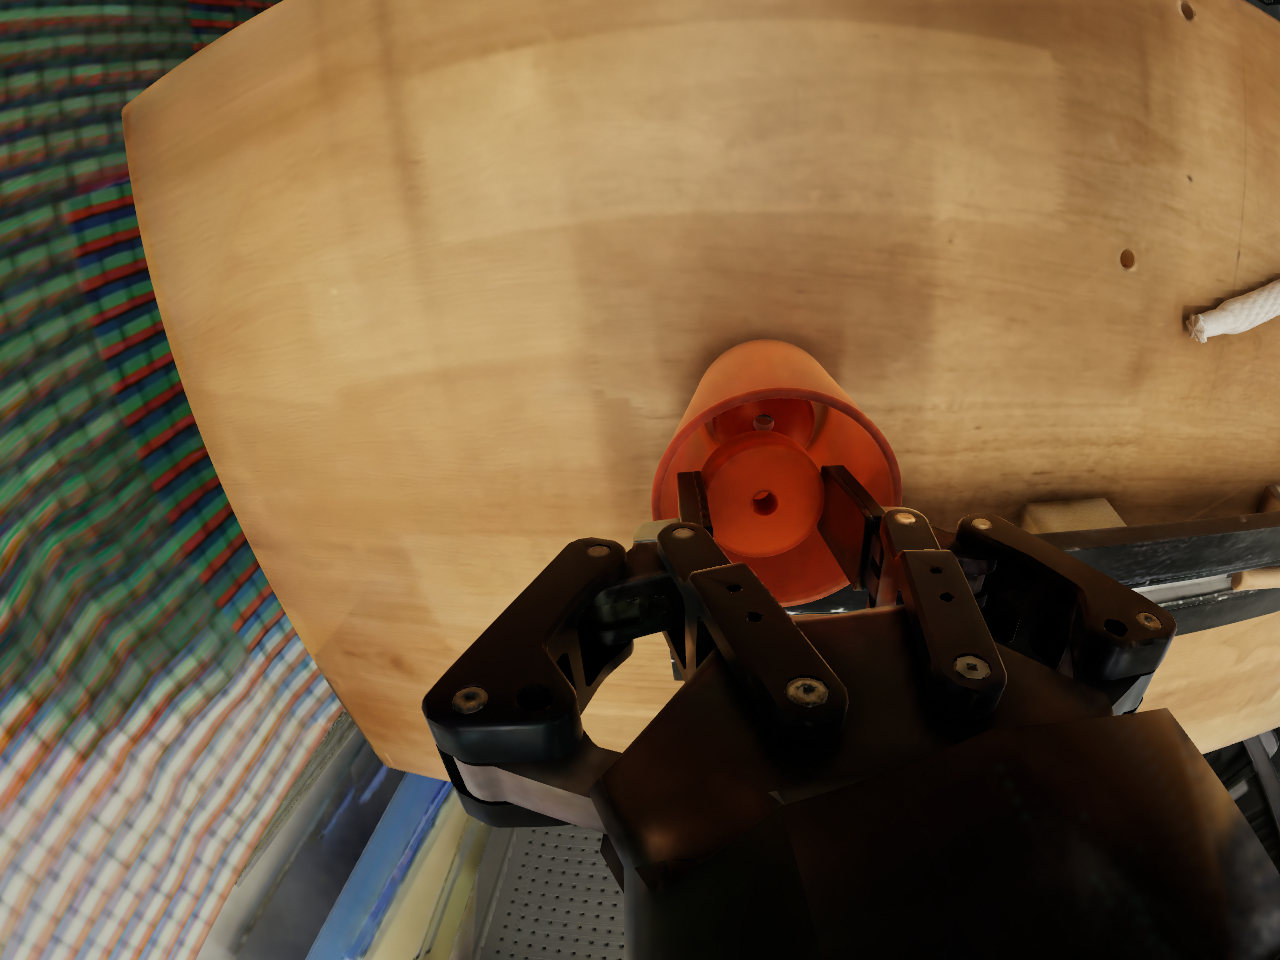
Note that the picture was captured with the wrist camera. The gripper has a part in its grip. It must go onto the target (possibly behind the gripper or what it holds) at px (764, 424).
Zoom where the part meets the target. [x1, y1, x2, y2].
[600, 320, 910, 630]
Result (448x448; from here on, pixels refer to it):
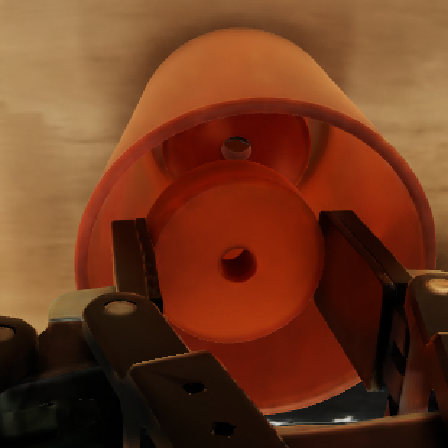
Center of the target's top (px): (237, 150)
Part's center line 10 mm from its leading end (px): (237, 263)
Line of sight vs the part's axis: 26°
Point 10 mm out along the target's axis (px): (238, 168)
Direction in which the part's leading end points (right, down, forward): [0.00, -0.38, 0.93]

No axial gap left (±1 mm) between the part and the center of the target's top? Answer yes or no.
No
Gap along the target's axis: 37.0 mm
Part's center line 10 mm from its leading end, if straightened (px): (229, 269)
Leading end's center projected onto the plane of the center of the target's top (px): (224, 165)

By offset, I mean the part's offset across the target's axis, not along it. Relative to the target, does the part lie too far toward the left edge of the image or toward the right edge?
It lies too far toward the left edge.

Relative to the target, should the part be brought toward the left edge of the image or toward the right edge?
It should be brought toward the right edge.

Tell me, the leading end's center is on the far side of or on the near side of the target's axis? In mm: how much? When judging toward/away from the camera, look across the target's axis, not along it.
Far side, 3.9 mm

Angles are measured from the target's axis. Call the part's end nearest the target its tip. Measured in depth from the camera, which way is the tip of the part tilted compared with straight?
Away from the camera

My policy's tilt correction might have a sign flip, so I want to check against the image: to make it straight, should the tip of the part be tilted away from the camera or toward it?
The tip should be tilted toward the camera.

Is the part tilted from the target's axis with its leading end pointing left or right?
Left

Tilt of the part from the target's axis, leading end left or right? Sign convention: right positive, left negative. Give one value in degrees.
-10
